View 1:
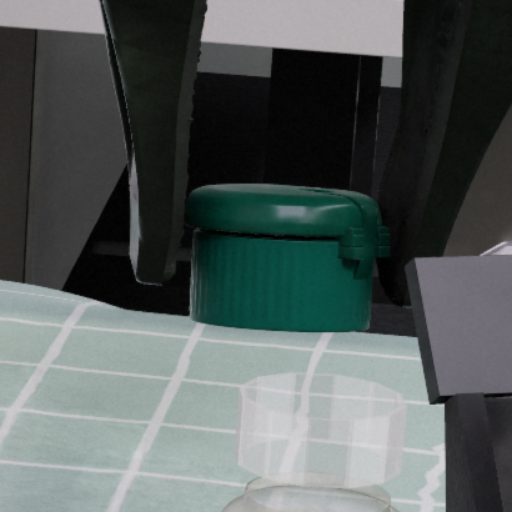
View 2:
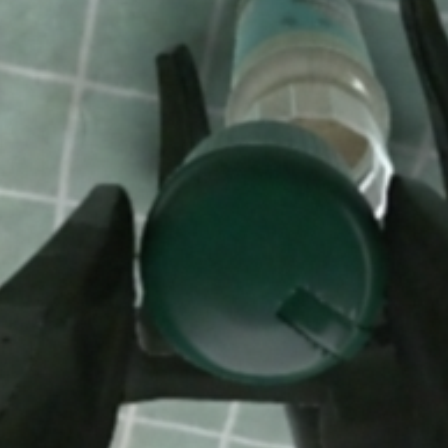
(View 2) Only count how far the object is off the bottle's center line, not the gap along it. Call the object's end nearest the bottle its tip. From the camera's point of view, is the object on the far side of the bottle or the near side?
The near side

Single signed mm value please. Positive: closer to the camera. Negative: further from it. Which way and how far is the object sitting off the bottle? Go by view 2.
3.0

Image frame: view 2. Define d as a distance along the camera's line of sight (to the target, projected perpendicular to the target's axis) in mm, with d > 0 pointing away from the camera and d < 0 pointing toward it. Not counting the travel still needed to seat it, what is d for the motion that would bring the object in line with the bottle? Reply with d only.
3.0

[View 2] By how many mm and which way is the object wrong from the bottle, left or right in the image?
8.5 mm left

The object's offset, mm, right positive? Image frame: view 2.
-8.5 mm

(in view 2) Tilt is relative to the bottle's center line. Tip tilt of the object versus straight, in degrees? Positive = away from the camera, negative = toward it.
+10°

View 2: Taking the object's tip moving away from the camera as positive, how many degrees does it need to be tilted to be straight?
-10°

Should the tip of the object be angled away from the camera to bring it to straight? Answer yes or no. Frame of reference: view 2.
no
